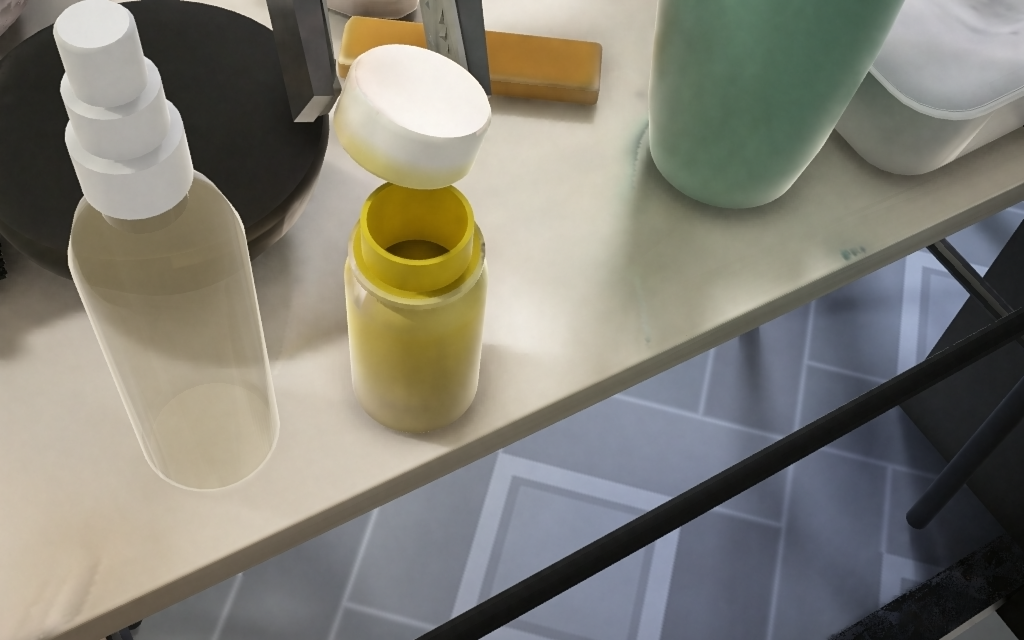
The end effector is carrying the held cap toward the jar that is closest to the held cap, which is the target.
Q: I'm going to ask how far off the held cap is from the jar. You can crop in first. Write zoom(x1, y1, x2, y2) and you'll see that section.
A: zoom(230, 0, 570, 340)
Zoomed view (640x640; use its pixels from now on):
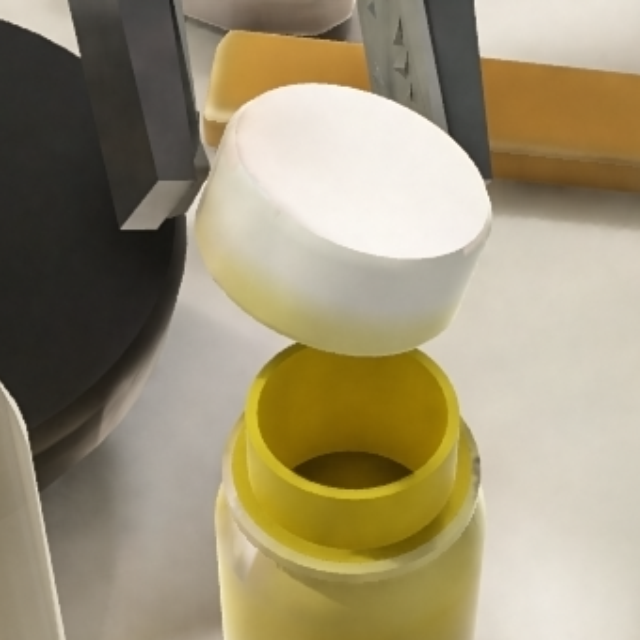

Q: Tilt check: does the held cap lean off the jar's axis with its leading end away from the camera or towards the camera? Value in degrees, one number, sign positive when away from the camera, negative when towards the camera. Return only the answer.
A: -9

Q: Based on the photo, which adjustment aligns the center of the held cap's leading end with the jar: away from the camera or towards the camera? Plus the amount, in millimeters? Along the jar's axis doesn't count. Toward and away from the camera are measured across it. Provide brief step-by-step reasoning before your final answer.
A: Leading end at (327, 263), jar at (352, 412)
Gap along the axis ≈ 22.3 mm
Pushed straight on, it lands at (327, 387)
Its miss has a component of 24.6 px away from the camera
Scale that way ≈ 6.47 px/mm
Offset = 24.6 / 6.47 = 3.8 mm
So: 3.8 mm towards

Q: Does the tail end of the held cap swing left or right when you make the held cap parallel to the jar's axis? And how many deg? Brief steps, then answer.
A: Leading end at (327, 263)
10 mm back along its center line: (353, 196)
If it were straight, that would be at (327, 202)
The difference has a component of 26.1 px right
At about 9.12 px/mm, that's 26.1 / 9.12 = 2.9 mm
Its tail end leans asin(2.9 / 10) = 17° that way, so its leading end points left
So: 17° left
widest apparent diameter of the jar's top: 214 px
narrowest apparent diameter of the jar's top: 168 px
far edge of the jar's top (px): (353, 329)
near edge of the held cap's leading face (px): (332, 357)
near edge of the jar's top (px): (352, 499)
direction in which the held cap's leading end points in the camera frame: [-0.35, 0.64, 0.68]
